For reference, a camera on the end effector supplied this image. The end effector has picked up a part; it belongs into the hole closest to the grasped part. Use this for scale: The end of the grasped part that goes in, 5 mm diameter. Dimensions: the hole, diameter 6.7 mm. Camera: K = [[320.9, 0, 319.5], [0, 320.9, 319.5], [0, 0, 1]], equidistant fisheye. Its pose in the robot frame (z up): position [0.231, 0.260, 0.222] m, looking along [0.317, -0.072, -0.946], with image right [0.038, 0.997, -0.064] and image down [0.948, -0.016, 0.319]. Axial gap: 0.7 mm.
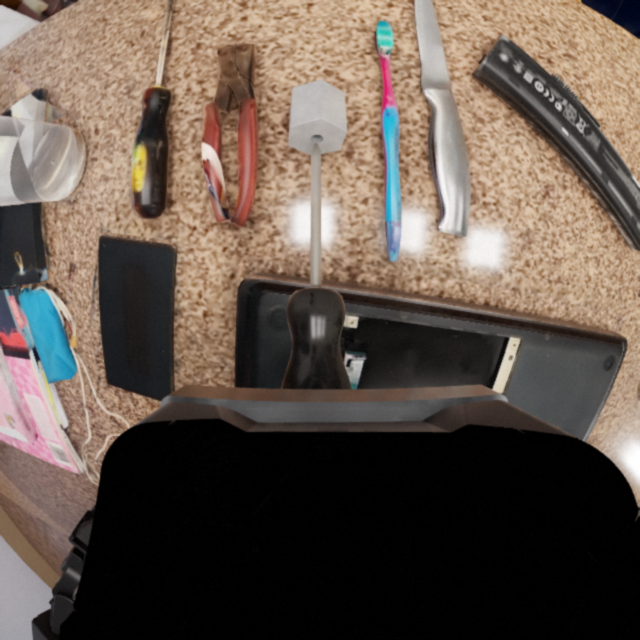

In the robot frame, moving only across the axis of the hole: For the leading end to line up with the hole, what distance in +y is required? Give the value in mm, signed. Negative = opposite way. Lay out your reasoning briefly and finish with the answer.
Move right ≈ 0.5 mm, along [0.04, 1.00, -0.07]
Move away from the camera ≈ -3.4 mm, along [0.43, -0.08, -0.90]
y: 0.5 × 1.0 + -3.4 × -0.08 = 0.8 mm
So: +0.8
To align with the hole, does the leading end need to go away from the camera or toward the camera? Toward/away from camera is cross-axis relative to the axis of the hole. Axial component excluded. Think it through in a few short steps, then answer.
Leading end at [315, 143], hole at [316, 138]
Gap along the axis ≈ 0.7 mm
Pushed straight in, it lands at [315, 142]
Its miss has a component of 4.0 px away from the camera
Scale that way ≈ 1.17 px/mm
Offset = 4.0 / 1.17 = 3.4 mm
So: toward
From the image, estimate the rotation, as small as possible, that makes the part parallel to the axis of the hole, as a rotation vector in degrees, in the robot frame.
[0, -2, 0]
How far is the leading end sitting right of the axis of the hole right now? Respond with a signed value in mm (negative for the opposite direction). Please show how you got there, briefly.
Leading end at [315, 143], hole at [316, 138]
Gap along the axis ≈ 0.7 mm
Pushed straight in, it lands at [315, 142]
Its miss has a component of 0.9 px left
Scale that way ≈ 1.97 px/mm
Offset = 0.9 / 1.97 = 0.5 mm
So: -0.5
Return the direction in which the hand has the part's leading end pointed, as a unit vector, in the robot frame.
[-0.91, 0.00, -0.41]
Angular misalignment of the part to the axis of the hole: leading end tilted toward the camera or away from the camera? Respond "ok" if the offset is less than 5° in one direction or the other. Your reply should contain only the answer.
ok
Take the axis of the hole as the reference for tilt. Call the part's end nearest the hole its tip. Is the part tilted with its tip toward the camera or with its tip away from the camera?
It's tilted 2° with its tip toward the camera.
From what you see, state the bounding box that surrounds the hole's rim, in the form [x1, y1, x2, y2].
[310, 134, 323, 142]
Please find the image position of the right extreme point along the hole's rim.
[323, 138]
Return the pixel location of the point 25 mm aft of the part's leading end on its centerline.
[316, 184]
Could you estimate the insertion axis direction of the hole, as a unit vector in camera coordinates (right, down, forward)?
[-0.01, -0.99, 0.12]
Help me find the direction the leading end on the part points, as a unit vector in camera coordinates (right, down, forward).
[-0.01, -1.00, 0.10]
